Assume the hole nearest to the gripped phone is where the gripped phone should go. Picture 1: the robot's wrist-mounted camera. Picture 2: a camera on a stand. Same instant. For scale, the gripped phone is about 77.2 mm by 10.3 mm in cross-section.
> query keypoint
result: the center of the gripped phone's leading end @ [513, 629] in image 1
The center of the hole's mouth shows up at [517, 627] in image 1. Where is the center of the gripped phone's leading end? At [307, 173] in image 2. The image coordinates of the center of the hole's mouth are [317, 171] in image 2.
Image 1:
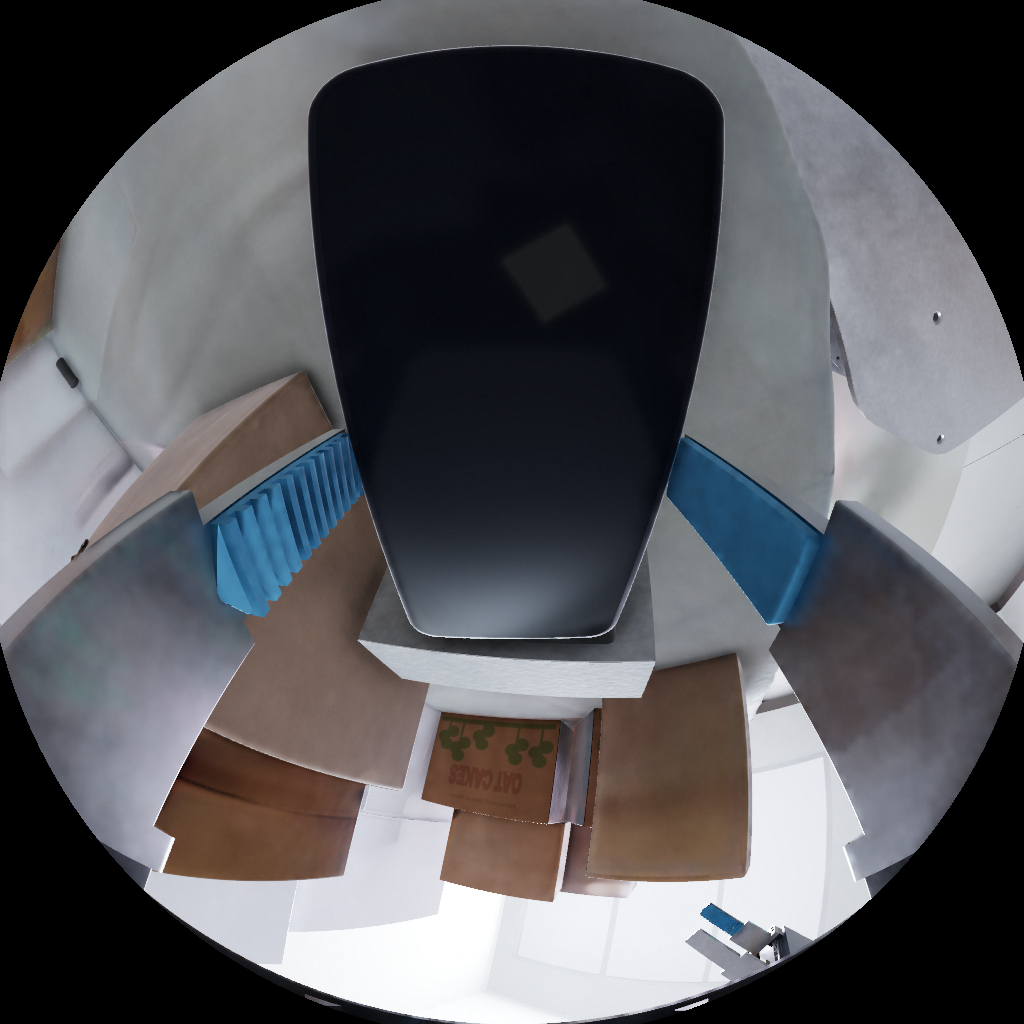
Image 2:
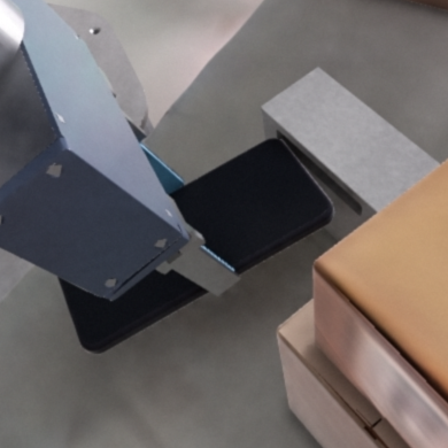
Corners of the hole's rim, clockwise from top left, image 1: [433, 608], [615, 614], [615, 644], [425, 634]
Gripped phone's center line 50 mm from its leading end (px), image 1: [514, 538]
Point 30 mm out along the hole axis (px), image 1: [501, 587]
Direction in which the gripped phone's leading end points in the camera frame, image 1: [0.00, 0.76, 0.65]
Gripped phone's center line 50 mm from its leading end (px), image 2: [237, 212]
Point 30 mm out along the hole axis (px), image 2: [280, 198]
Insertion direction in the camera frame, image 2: [0.78, -0.58, 0.22]
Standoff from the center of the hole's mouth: 7.4 mm
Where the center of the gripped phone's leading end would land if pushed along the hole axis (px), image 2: [316, 166]
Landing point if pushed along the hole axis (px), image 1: [516, 638]

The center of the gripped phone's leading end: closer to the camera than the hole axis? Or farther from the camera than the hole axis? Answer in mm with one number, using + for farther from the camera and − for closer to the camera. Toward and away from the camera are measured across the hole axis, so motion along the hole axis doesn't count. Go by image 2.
-4.1

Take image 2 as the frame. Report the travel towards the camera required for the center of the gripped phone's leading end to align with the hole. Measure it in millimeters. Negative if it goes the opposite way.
-4.1

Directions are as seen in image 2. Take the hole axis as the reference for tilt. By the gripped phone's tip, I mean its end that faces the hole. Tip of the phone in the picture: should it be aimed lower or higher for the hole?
higher

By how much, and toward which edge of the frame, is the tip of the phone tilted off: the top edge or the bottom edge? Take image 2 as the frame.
7° toward the bottom edge

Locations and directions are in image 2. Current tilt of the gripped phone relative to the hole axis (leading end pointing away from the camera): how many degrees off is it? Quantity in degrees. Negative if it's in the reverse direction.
-9

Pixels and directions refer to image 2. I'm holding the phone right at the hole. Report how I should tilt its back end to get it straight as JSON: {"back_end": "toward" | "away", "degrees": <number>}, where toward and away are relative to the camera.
{"back_end": "toward", "degrees": 9}

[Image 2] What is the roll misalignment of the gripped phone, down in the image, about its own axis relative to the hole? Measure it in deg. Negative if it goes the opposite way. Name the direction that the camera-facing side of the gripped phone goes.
-9

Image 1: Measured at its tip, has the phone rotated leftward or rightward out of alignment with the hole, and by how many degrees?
Leftward, 12°

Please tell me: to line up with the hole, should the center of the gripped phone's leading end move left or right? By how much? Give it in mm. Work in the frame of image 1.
Right, 1.9 mm

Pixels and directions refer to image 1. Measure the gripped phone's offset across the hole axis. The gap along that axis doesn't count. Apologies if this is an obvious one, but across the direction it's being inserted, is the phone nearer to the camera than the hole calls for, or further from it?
nearer

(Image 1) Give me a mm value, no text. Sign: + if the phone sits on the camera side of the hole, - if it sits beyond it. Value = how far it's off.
4.6
